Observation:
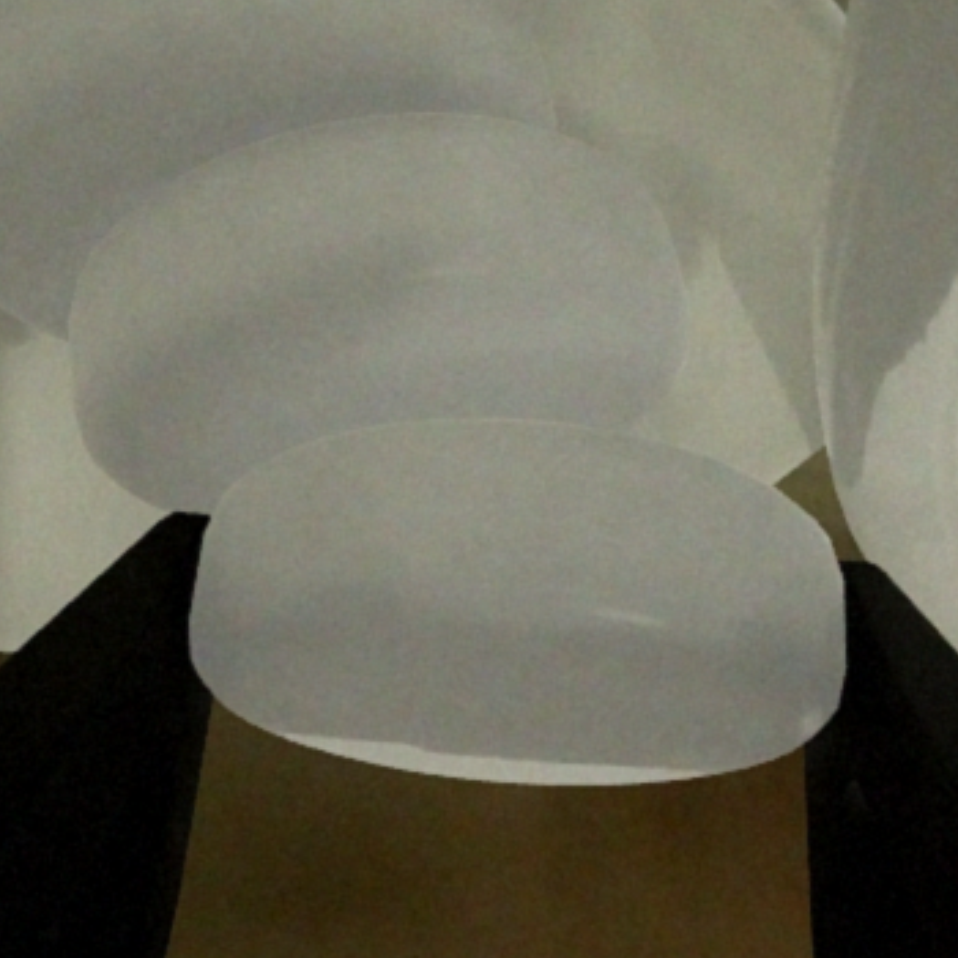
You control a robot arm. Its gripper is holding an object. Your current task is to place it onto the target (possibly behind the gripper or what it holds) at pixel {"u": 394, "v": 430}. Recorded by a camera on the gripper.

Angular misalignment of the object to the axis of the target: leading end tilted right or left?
Right

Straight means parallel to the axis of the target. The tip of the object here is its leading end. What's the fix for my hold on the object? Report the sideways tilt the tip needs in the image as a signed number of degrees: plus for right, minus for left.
-14°

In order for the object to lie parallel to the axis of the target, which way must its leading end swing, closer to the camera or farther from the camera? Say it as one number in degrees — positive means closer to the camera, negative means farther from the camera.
1

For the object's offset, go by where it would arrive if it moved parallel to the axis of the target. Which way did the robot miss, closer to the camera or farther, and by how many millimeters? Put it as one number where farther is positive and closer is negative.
+4.2 mm

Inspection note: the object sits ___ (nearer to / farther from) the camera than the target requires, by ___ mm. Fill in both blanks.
Farther from, 4.2 mm

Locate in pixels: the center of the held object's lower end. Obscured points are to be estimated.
[524, 536]

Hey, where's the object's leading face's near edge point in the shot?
[512, 403]

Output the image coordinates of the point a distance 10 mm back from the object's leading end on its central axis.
[514, 675]

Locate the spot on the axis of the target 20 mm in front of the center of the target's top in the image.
[439, 709]

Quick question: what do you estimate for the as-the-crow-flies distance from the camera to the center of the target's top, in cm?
11.4 cm

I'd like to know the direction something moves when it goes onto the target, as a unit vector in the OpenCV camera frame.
[-0.18, -0.85, 0.49]

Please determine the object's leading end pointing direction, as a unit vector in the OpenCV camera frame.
[0.06, -0.87, 0.50]

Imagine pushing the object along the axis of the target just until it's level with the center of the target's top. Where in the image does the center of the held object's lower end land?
[504, 435]
